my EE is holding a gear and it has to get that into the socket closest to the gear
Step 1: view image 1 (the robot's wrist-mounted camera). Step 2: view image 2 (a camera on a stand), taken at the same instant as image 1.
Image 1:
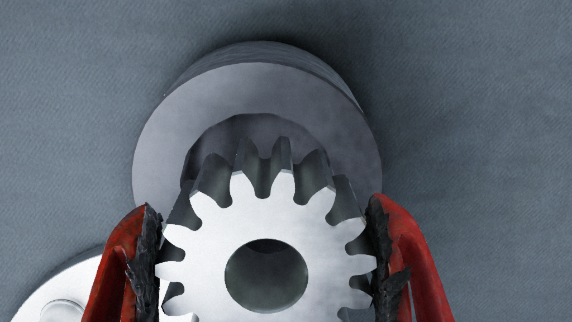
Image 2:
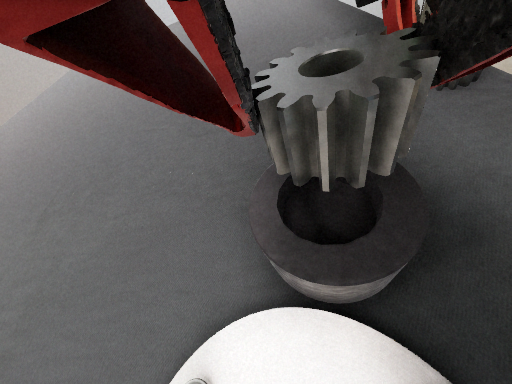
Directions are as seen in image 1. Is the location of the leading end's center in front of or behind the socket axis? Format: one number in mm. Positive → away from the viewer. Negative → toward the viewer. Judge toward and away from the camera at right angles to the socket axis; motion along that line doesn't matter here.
-3

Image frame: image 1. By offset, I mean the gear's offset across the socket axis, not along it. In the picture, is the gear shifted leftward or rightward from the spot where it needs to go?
It's shifted rightward.

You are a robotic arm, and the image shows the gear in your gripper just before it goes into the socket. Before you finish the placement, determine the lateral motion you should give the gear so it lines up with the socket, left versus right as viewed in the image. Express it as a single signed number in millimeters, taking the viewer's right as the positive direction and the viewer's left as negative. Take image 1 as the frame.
-3 mm

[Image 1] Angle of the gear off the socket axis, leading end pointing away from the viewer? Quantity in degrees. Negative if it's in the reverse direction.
3.3

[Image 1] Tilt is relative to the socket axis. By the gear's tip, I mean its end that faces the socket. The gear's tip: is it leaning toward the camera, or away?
away
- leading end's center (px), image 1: (268, 223)
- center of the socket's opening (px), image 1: (257, 187)
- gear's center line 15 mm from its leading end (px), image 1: (267, 252)
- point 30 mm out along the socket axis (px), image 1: (253, 238)
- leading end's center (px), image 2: (331, 143)
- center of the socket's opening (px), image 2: (325, 197)
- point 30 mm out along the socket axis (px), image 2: (323, 145)
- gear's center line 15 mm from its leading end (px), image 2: (331, 101)
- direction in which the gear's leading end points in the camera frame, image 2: [0.29, 0.63, 0.72]
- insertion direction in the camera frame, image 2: [0.28, 0.58, 0.76]
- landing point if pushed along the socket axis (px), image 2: (331, 191)
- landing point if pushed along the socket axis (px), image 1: (269, 179)

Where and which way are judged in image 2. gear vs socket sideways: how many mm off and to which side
2 mm, right

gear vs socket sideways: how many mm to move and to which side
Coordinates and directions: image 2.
2 mm, left
